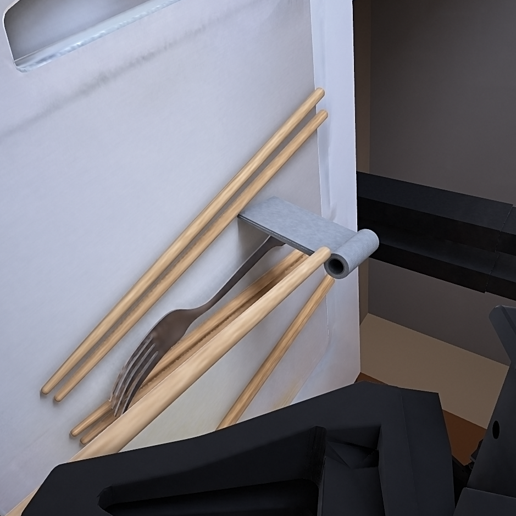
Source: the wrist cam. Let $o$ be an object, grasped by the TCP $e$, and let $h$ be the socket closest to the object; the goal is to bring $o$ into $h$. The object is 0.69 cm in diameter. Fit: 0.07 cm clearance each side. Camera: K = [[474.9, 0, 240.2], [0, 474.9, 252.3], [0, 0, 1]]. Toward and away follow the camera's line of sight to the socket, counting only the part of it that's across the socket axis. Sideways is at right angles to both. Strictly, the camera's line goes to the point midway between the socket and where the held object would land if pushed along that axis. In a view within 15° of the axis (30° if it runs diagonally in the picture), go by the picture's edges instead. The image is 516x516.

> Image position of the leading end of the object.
(325, 252)
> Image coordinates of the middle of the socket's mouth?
(336, 266)
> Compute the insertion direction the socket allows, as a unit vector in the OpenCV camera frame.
[0.60, -0.36, 0.71]
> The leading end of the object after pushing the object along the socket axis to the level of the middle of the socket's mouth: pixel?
(326, 251)
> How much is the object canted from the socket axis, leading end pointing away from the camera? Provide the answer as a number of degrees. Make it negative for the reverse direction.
9
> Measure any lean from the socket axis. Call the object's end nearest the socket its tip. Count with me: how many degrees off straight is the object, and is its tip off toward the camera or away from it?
9 degrees, away from the camera.
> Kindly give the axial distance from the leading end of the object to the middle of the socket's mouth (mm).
1
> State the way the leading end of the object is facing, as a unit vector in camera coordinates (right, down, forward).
[0.49, -0.31, 0.81]
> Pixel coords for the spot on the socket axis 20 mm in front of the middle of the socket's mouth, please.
(317, 281)
